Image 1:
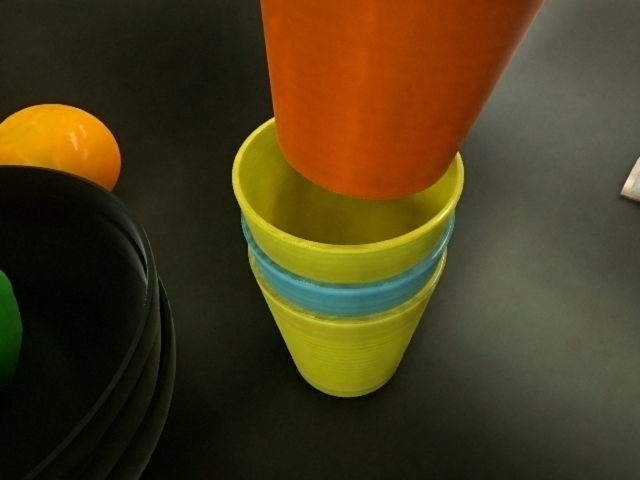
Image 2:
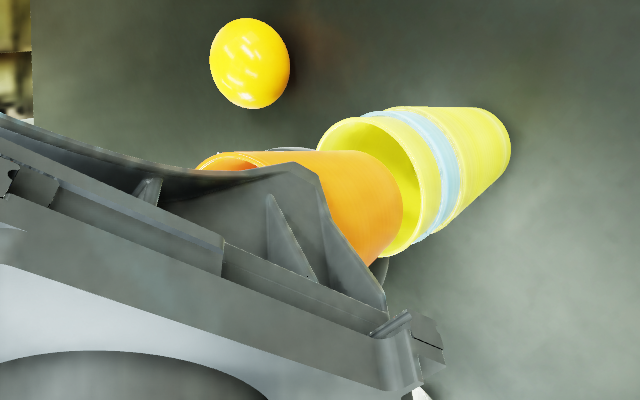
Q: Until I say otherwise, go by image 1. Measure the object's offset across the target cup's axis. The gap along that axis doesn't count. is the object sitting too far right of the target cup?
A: yes

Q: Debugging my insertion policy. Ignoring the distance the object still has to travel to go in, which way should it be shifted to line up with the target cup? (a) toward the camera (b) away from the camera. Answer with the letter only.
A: b

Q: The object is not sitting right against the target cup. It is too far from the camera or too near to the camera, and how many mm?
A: Too near to the camera, by 4.3 mm.

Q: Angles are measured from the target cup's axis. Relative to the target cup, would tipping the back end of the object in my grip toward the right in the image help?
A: No

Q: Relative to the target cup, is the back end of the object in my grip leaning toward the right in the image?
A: Yes

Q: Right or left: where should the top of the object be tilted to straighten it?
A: left
